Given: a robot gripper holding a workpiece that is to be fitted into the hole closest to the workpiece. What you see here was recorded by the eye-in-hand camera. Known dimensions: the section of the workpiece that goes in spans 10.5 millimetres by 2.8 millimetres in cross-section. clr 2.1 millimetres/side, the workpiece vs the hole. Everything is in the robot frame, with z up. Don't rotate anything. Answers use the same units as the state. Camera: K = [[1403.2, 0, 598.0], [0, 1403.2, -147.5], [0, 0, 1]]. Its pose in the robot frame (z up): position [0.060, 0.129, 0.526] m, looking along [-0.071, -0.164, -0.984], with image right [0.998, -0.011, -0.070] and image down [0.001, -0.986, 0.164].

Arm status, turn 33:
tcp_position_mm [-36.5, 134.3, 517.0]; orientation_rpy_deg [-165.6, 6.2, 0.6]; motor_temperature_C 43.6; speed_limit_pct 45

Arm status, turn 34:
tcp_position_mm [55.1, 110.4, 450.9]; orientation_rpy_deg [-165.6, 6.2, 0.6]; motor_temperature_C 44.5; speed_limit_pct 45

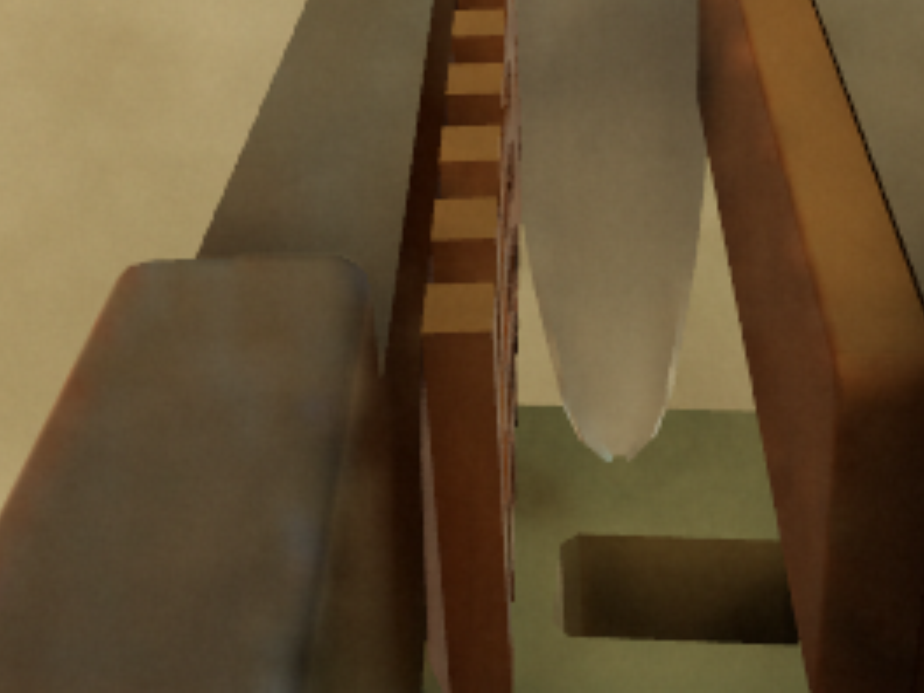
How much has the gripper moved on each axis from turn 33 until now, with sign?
[91.6, -23.9, -66.1]
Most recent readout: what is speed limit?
45%
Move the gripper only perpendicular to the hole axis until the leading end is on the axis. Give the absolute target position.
[59.0, 109.3, 455.5]
